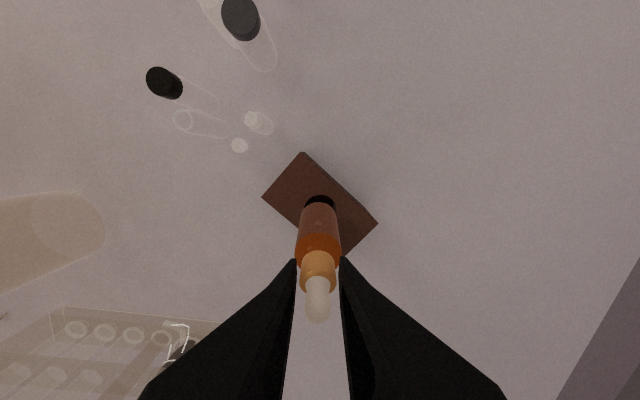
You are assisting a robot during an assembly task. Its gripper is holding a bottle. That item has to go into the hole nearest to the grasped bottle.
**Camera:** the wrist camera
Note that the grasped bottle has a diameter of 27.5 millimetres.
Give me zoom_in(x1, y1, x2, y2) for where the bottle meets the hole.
zoom_in(240, 160, 420, 340)
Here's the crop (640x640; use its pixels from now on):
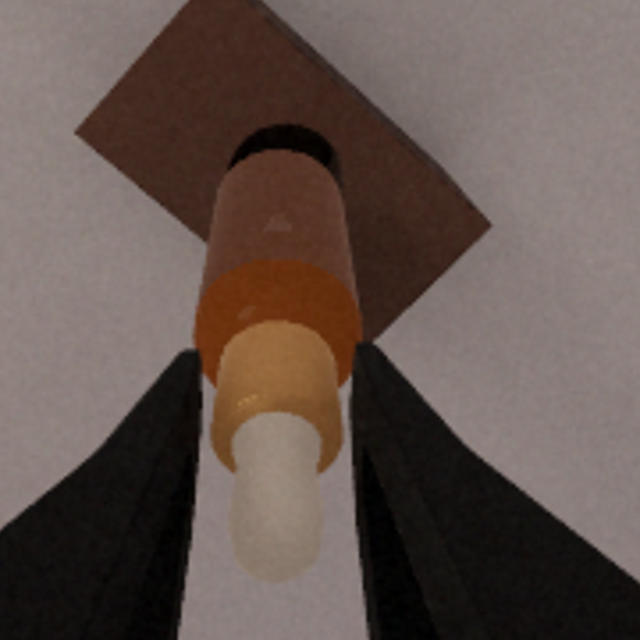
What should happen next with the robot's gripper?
Swing the bottle's back end 10° toward the camera, pivoting on its leading end. Move the bottle 1.7 mm right. Then guide it straight in.
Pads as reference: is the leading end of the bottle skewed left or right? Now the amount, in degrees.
0°
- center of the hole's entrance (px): [285, 180]
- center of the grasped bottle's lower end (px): [278, 204]
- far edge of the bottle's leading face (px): [280, 257]
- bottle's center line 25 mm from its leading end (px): [278, 267]
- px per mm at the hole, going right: 4.0
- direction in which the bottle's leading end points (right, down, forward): [0.00, -0.40, 0.92]
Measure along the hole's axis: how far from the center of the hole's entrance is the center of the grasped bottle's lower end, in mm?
Can't tell exactly at this size: about 10 to 28 mm. A closer look would help.
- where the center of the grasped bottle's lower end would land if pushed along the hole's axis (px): [278, 180]
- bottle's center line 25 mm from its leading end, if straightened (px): [279, 246]
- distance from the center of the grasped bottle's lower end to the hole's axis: 1.7 mm
